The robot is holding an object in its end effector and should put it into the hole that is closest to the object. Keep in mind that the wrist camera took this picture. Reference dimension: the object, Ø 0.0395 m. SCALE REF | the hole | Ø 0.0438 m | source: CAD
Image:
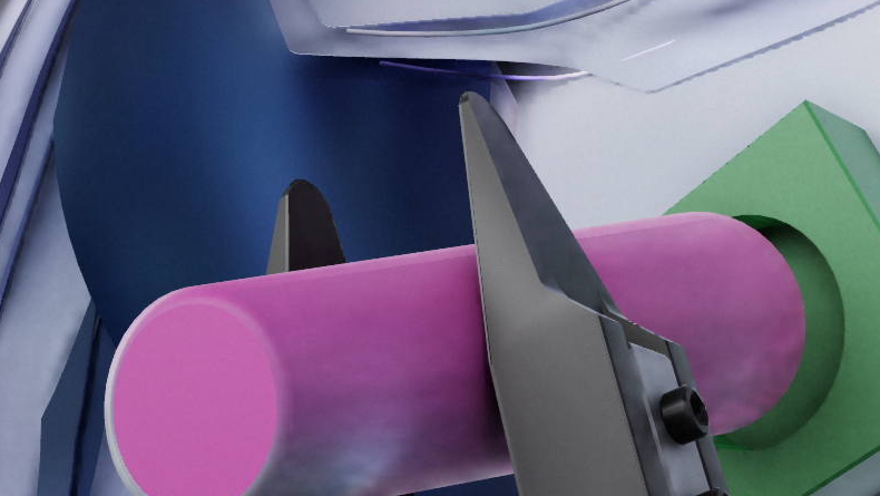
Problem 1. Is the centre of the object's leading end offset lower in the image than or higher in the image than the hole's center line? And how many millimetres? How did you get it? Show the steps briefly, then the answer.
Leading end at (697, 322), hole at (739, 329)
Gap along the axis ≈ 14.3 mm
Pushed straight in, it lands at (739, 330)
Its miss has a component of 1.1 px down in the image
Scale that way ≈ 5.39 px/mm
Offset = 1.1 / 5.39 = 0.2 mm
Answer: lower, 0.2 mm

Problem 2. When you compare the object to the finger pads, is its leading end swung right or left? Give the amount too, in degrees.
0°

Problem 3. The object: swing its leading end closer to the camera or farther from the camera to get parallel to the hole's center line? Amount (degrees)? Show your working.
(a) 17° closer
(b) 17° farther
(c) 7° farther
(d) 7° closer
If it were straight, the object would be seen about 35° from end-on
It's seen about 18° from end-on
Its rear end leans 35 - 18 = 17° closer to the camera, so its leading end points farther from the camera
Answer: a

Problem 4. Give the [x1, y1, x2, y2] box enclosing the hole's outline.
[647, 214, 844, 450]

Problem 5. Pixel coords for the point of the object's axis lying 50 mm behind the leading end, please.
(585, 342)

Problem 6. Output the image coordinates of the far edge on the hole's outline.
(648, 311)

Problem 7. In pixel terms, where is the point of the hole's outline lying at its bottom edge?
(719, 448)

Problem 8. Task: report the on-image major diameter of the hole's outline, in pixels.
236 px

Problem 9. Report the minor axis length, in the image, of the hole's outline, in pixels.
197 px

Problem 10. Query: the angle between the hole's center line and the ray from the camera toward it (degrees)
33°

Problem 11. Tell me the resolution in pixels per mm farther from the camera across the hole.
4.5
